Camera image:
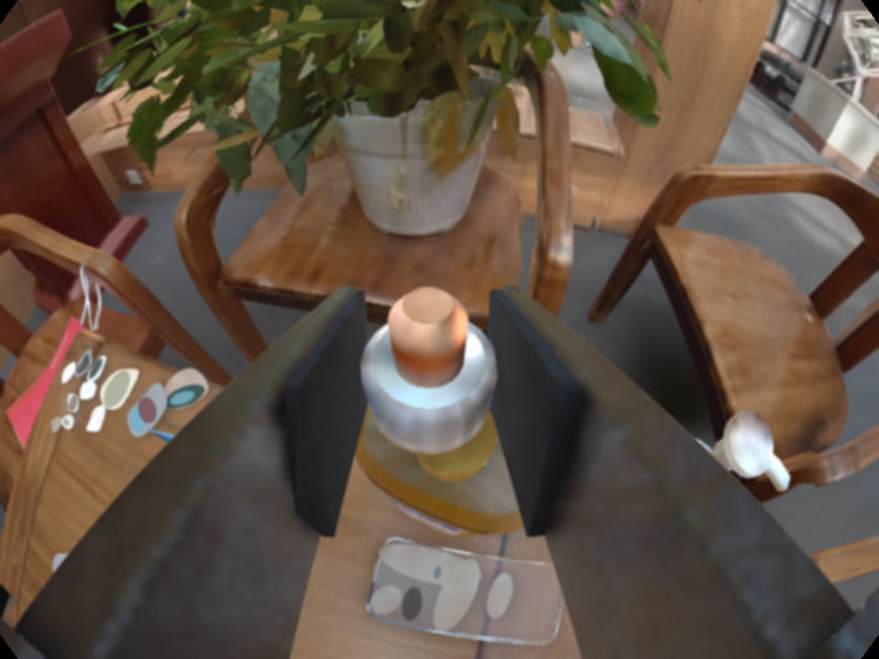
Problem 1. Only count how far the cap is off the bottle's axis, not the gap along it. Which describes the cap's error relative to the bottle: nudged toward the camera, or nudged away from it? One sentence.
It's nudged away from the camera.
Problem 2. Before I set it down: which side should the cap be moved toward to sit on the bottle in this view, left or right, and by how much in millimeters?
Right, 7.5 millimeters
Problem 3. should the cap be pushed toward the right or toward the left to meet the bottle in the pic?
toward the right
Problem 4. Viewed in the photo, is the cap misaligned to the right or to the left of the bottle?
Left
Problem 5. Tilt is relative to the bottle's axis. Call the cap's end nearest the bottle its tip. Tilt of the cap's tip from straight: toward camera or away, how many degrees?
Toward, 7°
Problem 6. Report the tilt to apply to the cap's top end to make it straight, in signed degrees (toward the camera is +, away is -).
+7°
